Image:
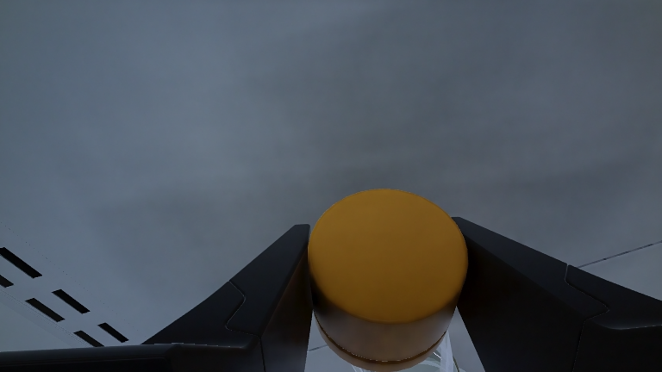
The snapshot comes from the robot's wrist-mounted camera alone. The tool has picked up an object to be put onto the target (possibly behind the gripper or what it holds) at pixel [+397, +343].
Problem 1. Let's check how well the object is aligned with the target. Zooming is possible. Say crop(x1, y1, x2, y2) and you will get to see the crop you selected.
crop(300, 162, 510, 372)
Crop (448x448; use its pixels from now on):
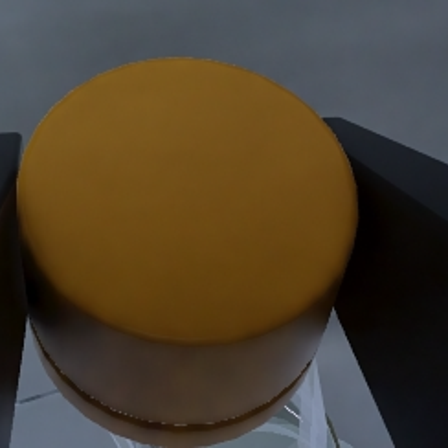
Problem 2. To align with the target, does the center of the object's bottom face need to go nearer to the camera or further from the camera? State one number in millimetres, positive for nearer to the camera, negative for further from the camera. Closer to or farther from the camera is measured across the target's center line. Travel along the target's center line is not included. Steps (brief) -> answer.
Bottom at (171, 302), target at (207, 388)
Gap along the axis ≈ 17.3 mm
Pushed straight on, it lands at (196, 368)
Its miss has a component of 22.4 px further from the camera
Scale that way ≈ 7.44 px/mm
Offset = 22.4 / 7.44 = 3.0 mm
So: 3.0
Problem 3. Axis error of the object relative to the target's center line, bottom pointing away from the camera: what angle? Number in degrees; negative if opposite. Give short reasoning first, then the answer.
Bottom at (171, 302)
20 mm back along its center line: (182, 211)
If it were straight, that would be at (135, 205)
The difference has a component of 18.4 px nearer to the camera
At about 8.04 px/mm, that's 18.4 / 8.04 = 2.3 mm
Its tail end leans asin(2.3 / 20) = 7° that way, so its bottom points further from the camera
So: 7
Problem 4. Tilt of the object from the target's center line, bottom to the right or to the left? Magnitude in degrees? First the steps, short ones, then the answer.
Bottom at (171, 302)
20 mm back along its center line: (182, 211)
If it were straight, that would be at (135, 205)
The difference has a component of 41.1 px to the right
At about 9.78 px/mm, that's 41.1 / 9.78 = 4.2 mm
Its tail end leans asin(4.2 / 20) = 12° that way, so its bottom points to the left
So: Left, 12°
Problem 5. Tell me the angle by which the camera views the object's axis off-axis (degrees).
27°
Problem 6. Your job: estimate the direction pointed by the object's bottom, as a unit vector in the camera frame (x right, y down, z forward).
[0.04, 0.67, 0.74]
